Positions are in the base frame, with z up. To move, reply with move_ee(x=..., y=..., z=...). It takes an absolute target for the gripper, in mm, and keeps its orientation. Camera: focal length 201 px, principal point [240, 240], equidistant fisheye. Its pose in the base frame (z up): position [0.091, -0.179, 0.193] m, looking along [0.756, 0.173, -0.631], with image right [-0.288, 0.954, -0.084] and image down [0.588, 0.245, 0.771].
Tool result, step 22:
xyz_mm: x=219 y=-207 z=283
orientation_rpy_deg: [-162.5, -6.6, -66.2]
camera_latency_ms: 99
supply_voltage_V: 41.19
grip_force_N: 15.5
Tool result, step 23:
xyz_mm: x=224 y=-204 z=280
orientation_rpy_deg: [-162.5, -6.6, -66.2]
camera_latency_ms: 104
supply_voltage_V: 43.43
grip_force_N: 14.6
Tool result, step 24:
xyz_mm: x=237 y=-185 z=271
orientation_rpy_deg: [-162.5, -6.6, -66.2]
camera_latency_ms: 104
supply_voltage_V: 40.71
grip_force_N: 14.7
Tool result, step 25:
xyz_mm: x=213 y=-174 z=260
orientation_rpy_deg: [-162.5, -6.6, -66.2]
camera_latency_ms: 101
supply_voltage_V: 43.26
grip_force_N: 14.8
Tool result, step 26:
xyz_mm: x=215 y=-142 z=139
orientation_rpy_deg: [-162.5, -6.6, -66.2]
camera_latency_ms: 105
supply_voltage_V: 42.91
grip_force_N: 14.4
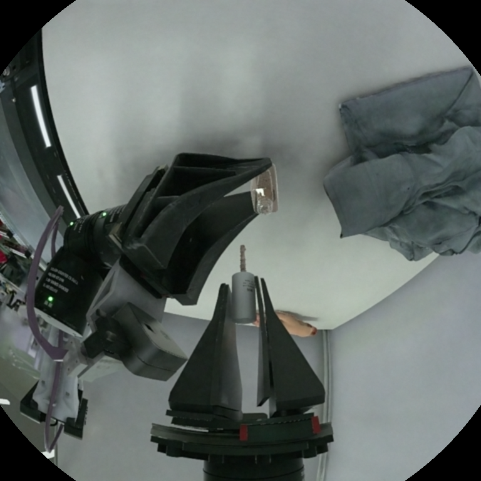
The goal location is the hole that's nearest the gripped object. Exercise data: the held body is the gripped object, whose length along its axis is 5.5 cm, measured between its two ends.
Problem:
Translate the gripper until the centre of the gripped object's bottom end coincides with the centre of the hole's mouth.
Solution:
move_ee(x=196, y=-133, z=118)
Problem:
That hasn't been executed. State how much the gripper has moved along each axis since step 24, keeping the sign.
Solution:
x=-22 y=43 z=-132
